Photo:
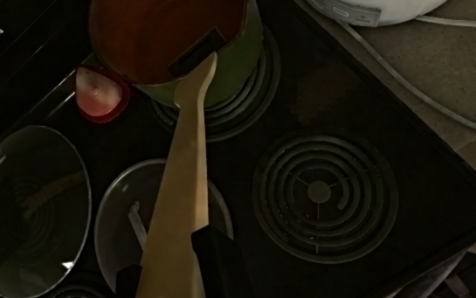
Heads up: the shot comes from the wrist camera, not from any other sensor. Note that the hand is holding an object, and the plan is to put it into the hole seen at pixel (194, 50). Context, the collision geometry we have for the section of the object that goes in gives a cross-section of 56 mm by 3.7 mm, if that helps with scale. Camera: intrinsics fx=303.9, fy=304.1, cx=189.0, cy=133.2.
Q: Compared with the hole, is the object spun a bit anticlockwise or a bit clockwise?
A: anticlockwise
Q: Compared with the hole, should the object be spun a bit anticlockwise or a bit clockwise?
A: clockwise
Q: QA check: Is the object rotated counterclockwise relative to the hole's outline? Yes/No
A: Yes
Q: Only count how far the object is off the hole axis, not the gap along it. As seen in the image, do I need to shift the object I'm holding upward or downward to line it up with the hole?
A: upward
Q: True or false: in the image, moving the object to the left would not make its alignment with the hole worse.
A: True
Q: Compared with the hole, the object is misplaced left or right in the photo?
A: Right
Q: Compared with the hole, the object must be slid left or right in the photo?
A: Left
